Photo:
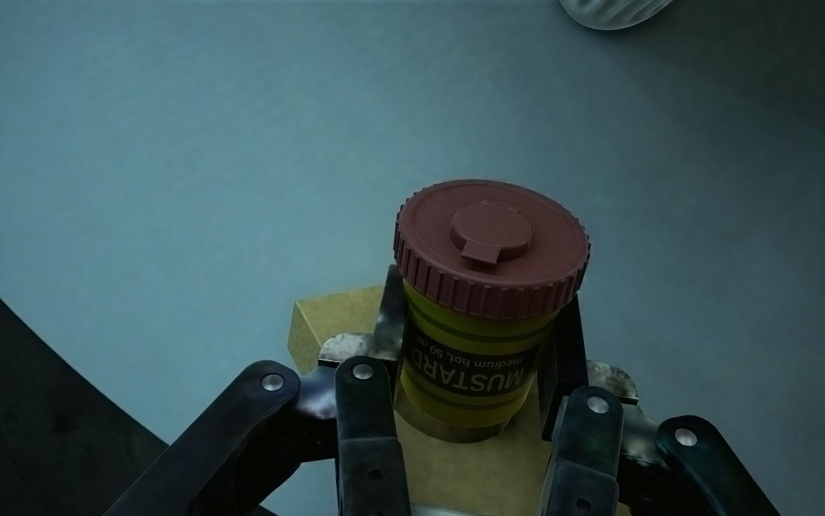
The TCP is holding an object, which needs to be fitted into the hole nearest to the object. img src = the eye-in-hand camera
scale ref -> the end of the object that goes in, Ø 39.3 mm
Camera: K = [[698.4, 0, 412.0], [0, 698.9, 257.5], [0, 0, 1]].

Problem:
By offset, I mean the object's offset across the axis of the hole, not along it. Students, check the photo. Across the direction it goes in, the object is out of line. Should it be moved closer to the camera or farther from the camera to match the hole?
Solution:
Farther

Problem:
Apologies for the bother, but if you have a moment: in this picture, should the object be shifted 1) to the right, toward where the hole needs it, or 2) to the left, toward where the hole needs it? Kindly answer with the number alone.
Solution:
2

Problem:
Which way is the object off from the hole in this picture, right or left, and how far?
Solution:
Right, 3 mm

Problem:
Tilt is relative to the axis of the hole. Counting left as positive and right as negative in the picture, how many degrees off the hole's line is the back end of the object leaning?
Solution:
8°

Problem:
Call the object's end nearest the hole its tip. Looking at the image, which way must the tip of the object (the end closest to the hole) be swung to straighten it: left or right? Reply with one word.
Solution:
left

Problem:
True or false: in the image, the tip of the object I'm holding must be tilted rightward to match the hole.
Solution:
False
